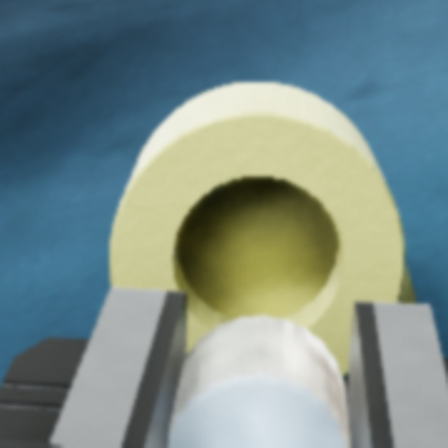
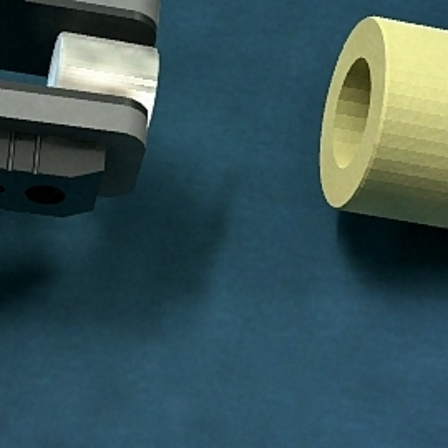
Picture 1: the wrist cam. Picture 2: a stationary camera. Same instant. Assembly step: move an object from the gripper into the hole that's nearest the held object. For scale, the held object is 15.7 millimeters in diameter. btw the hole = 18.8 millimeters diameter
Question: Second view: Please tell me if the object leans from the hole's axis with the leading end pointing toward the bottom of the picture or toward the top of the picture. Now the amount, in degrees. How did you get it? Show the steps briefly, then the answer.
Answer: Leading end at (148, 95)
10 mm back along its center line: (90, 85)
If it were straight, that would be at (90, 84)
The difference has a component of 0.5 px toward the bottom of the picture
At about 6.05 px/mm, that's 0.5 / 6.05 = 0.1 mm
Its back end leans asin(0.1 / 10) = 1° that way, so its leading end points toward the top of the picture
Final answer: 1 deg up
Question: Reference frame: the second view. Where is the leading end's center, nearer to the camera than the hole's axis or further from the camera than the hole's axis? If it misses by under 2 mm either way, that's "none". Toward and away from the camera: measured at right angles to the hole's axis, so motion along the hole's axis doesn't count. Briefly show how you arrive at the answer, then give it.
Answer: The second view: leading end at (148, 95), hole at (351, 112)
The first view: leading end at (259, 398), hole at (258, 260)
Let g be the gap along the axis, d the offset away from the second view's camera, and s the offset downward in the second view
s ≈ 3.1 mm
In the second view it looks 33.8 mm out along the axis: 0.96 g + 0.29 d = 33.8
In the first view it looks 12.5 mm out along the axis: 0.21 g + 0.78 d + 0.58 s = 12.5
Solving: g = 33.8 mm, d = 4.6 mm
Final answer: Further
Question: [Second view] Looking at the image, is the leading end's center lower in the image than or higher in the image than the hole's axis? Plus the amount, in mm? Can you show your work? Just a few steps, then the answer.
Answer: Leading end at (148, 95), hole at (351, 112)
Gap along the axis ≈ 34.0 mm
Pushed straight in, it lands at (340, 129)
Its miss has a component of 18.3 px toward the bottom of the picture
Scale that way ≈ 5.91 px/mm
Offset = 18.3 / 5.91 = 3.1 mm
Final answer: 3.1 mm lower
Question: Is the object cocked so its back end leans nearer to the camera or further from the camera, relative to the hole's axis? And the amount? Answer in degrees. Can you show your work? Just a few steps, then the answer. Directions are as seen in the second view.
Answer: If it were straight, the object would be seen about 79° from end-on
It's seen about 82° from end-on
Its back end leans 82 - 79 = 3° further from the camera, so its leading end points nearer to the camera
Final answer: 3 deg further
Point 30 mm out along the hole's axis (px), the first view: (259, 329)
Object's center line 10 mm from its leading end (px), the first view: (257, 437)
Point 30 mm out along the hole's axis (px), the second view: (180, 81)
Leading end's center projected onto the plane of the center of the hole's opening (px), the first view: (257, 308)
